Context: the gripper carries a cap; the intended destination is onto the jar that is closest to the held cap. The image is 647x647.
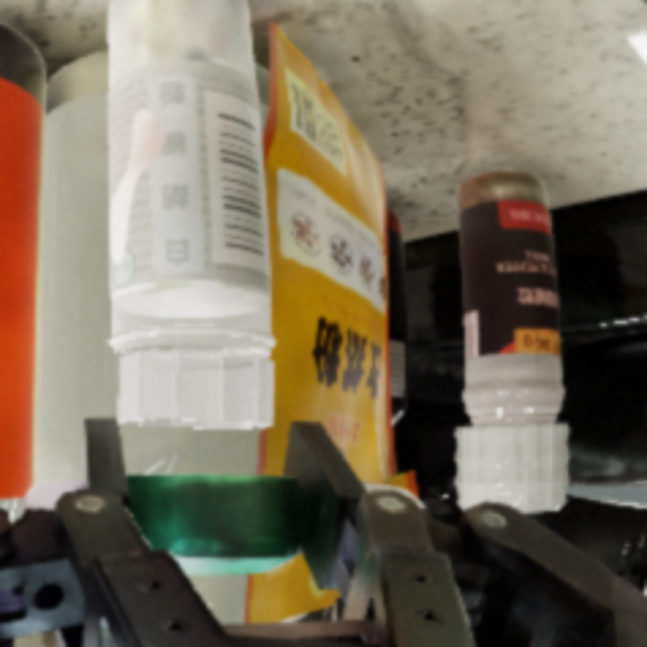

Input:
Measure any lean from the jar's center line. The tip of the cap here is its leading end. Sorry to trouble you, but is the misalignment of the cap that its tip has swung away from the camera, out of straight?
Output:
Yes
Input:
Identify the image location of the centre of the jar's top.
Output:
(193, 425)
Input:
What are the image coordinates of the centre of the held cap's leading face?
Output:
(205, 478)
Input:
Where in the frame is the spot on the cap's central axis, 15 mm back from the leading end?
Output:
(203, 547)
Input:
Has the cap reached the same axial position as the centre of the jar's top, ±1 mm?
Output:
no
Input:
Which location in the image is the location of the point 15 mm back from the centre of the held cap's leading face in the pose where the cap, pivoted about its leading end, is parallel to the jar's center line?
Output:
(203, 547)
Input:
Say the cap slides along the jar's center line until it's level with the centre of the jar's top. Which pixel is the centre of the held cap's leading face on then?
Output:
(206, 422)
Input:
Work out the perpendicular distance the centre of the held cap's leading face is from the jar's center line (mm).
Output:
10.2 mm
